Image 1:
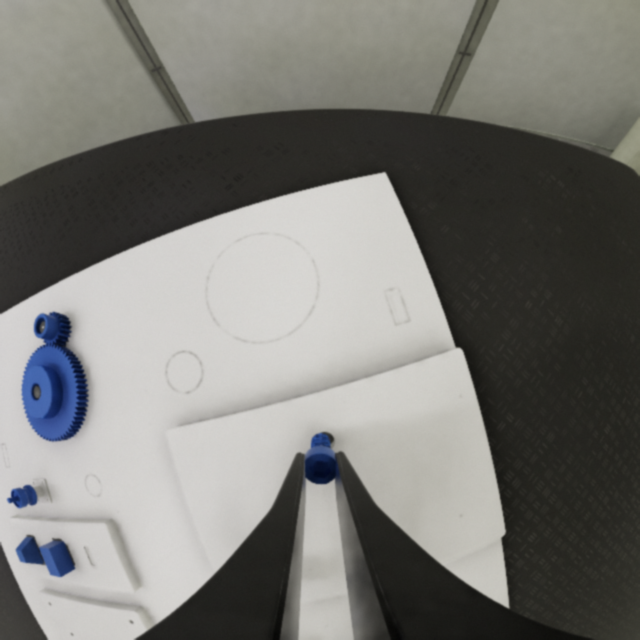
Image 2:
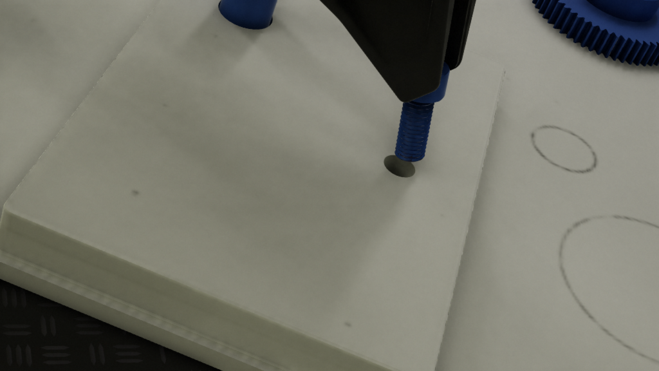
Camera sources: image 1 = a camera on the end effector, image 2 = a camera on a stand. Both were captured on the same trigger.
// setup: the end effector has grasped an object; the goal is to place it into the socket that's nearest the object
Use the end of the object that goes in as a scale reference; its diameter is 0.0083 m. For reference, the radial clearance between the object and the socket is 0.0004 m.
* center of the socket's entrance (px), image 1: (324, 441)
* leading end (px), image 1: (320, 441)
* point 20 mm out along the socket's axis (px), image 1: (323, 450)
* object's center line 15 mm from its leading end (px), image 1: (320, 455)
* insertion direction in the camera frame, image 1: [0.03, 0.21, 0.98]
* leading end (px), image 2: (409, 154)
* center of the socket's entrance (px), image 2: (399, 165)
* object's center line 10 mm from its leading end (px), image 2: (415, 123)
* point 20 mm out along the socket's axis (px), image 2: (425, 109)
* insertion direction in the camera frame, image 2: [-0.31, 0.73, 0.61]
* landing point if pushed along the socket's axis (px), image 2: (404, 164)
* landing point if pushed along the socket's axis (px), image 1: (320, 440)
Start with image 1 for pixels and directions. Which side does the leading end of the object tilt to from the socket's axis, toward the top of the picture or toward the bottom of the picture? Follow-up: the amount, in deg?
12.3° up
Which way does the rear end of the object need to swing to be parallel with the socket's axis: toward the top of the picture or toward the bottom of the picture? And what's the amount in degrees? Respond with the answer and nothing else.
12.3° up
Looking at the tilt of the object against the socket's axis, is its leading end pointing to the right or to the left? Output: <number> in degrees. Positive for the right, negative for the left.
-1.0
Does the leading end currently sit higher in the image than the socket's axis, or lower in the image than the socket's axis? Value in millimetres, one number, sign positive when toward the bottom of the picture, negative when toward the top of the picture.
-1
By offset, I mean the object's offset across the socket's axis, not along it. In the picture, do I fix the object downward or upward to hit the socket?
Fix it downward in the picture.
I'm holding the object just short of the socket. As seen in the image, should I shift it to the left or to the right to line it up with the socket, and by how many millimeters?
To the right, 2 mm
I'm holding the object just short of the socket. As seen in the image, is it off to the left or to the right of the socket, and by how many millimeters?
To the left, 2 mm
